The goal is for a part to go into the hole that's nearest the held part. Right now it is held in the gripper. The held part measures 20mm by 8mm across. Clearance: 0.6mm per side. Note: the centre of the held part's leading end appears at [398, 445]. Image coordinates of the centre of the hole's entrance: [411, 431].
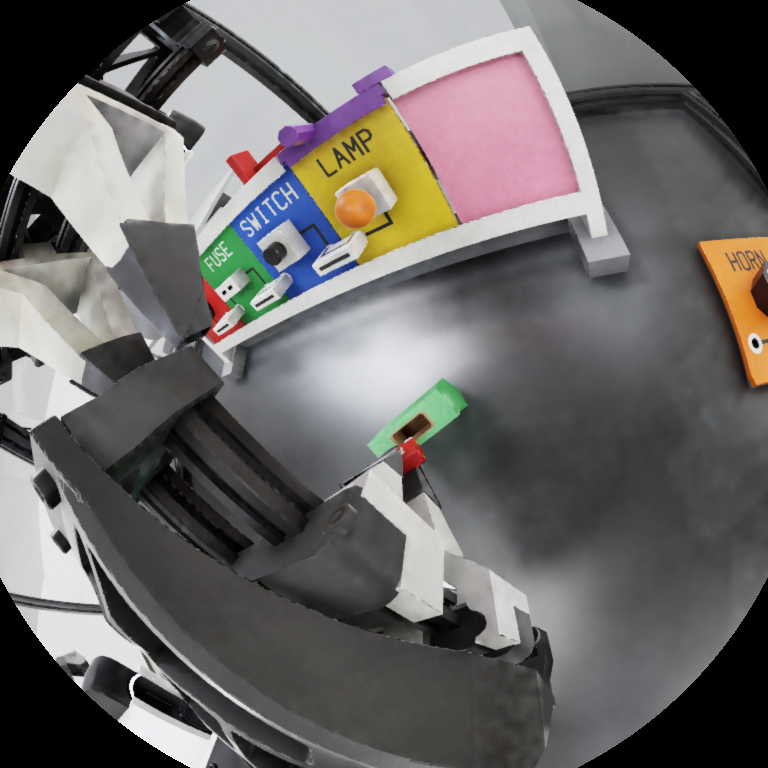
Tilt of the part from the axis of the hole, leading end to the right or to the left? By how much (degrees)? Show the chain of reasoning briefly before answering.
Leading end at [398, 445]
20 mm back along its center line: [402, 463]
If it were straight, that would be at [387, 461]
The difference has a component of 14.0 px to the right
At about 2.17 px/mm, that's 14.0 / 2.17 = 6.5 mm
Its tail end leans asin(6.5 / 20) = 19° that way, so its leading end points to the left
Answer: 19° left

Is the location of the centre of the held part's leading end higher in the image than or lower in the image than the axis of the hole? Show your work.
Leading end at [398, 445], hole at [411, 431]
Gap along the axis ≈ 5.3 mm
Pushed straight in, it lands at [400, 441]
Its miss has a component of 11.0 px toward the bottom of the picture
Scale that way ≈ 1.79 px/mm
Offset = 11.0 / 1.79 = 6.1 mm
Answer: Lower

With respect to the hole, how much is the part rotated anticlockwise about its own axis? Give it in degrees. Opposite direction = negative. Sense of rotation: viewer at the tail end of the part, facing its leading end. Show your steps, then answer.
Across its leading end, its midline runs from [385, 453] to [411, 436]
Matched to the hole, that would run from [386, 454] to [410, 434]
So it's rolled about 9° clockwise
Answer: -9

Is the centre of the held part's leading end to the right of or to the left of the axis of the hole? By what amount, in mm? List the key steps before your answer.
Leading end at [398, 445], hole at [411, 431]
Gap along the axis ≈ 5.3 mm
Pushed straight in, it lands at [400, 441]
Its miss has a component of 10.7 px to the left
Scale that way ≈ 1.88 px/mm
Offset = 10.7 / 1.88 = 5.7 mm
Answer: 5.7 mm left

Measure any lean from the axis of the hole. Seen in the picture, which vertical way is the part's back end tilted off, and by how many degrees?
Down, 2°

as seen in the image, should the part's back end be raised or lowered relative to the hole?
it should be raised.
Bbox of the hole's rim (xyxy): [391, 412, 432, 449]
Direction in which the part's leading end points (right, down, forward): [-0.04, -0.22, 0.97]
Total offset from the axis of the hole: 8.4 mm
